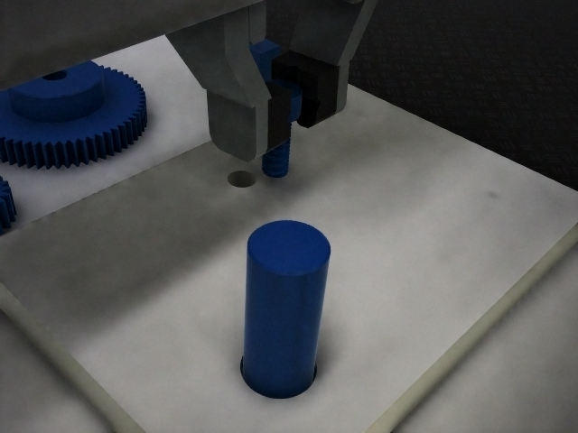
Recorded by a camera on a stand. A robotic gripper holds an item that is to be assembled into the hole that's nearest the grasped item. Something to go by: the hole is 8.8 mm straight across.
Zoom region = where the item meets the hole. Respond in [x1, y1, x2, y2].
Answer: [190, 80, 360, 250]
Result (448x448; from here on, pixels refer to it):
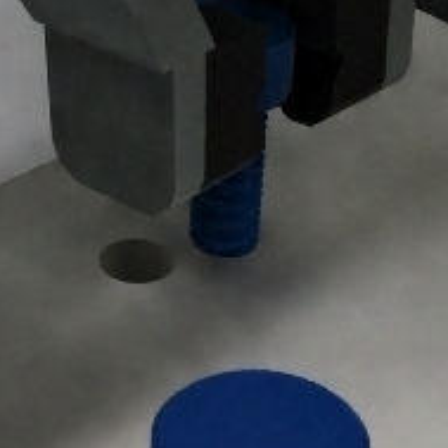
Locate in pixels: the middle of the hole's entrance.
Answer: (137, 259)
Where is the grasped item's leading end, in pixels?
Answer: (223, 238)
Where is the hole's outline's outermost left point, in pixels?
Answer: (99, 258)
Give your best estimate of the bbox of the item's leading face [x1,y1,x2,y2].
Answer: [188, 219, 258, 258]
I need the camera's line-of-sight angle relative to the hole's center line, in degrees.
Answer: 55
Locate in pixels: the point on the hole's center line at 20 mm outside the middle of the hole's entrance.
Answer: (141, 111)
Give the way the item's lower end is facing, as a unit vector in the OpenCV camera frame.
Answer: [-0.06, 0.79, 0.61]
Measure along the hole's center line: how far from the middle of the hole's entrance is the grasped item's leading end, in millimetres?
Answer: 2.9 mm
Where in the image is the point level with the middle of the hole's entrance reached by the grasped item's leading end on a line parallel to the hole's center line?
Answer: (222, 258)
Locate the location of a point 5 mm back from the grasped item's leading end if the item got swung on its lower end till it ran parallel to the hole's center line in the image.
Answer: (225, 202)
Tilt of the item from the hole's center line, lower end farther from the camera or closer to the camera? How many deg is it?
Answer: 1° closer
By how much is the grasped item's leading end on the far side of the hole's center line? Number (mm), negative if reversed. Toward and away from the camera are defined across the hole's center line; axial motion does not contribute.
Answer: 1.0
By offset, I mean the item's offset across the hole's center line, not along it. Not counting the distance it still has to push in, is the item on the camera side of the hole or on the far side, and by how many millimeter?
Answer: On the far side, 1.0 mm.
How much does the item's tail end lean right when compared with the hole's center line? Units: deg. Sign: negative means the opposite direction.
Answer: 0
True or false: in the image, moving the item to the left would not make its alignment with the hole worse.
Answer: True
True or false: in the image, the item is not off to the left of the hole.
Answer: True
